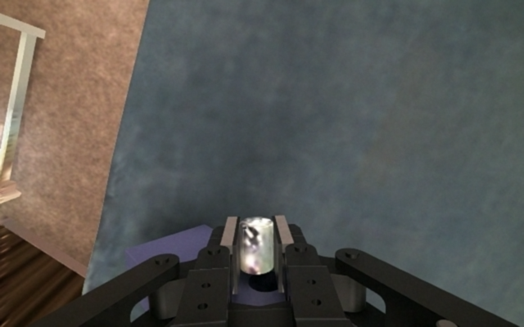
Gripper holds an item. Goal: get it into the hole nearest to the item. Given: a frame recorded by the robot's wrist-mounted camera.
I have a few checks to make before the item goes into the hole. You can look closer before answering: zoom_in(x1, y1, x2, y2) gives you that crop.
zoom_in(210, 200, 320, 310)
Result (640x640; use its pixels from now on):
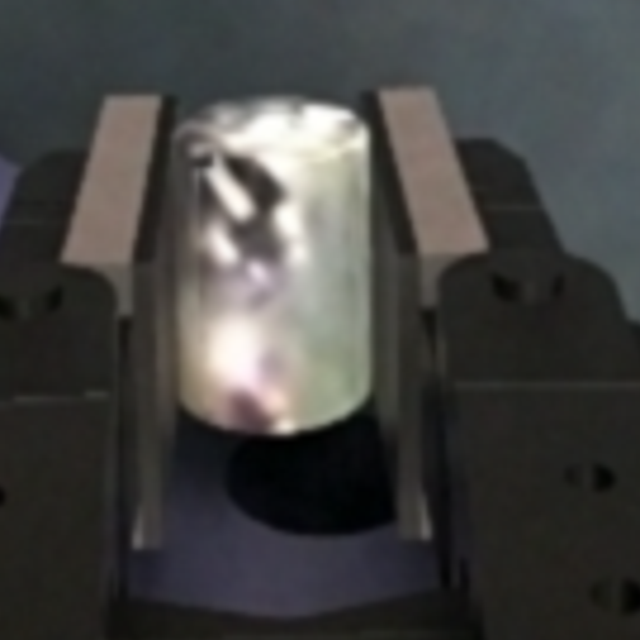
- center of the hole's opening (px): x=329, y=471
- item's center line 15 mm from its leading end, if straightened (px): x=273, y=223
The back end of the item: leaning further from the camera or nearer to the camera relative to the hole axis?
further
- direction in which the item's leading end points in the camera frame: [0.01, 0.99, 0.13]
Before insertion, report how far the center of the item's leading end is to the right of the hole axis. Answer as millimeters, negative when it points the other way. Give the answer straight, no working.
-4.6
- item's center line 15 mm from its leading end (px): x=273, y=218
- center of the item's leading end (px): x=275, y=385
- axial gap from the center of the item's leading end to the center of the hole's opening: 8.3 mm
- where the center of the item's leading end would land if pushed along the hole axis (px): x=276, y=472
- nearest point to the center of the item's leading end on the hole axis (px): x=328, y=384
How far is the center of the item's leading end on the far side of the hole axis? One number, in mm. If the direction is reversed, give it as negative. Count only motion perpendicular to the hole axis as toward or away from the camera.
-0.1
